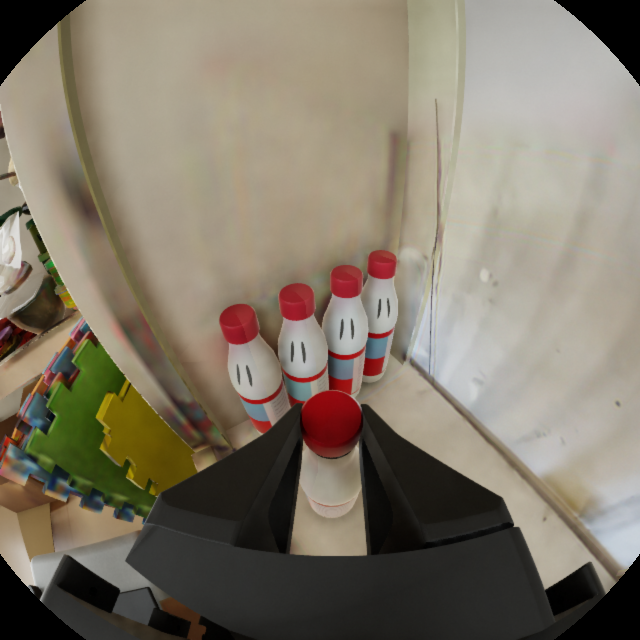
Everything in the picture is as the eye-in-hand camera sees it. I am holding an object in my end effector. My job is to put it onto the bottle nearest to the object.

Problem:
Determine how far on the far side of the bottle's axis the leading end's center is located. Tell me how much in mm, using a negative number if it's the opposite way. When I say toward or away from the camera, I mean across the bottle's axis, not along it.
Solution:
2

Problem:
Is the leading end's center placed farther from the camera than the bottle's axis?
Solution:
yes

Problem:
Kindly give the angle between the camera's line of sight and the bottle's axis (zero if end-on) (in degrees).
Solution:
23

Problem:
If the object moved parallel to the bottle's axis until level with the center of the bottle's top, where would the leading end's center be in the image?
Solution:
(331, 431)

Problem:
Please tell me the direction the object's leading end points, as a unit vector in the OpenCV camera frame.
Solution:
[0.03, 0.68, 0.73]

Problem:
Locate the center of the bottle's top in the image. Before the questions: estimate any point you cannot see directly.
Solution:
(332, 436)

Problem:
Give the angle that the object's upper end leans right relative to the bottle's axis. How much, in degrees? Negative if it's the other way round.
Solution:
1

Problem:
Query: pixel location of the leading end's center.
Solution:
(331, 429)

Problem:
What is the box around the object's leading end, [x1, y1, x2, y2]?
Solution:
[301, 402, 361, 457]

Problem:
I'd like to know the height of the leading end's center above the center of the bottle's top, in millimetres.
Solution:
3

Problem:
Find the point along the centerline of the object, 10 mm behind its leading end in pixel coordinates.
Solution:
(331, 420)

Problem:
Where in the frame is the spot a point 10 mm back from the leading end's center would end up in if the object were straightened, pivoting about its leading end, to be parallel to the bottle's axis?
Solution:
(331, 418)
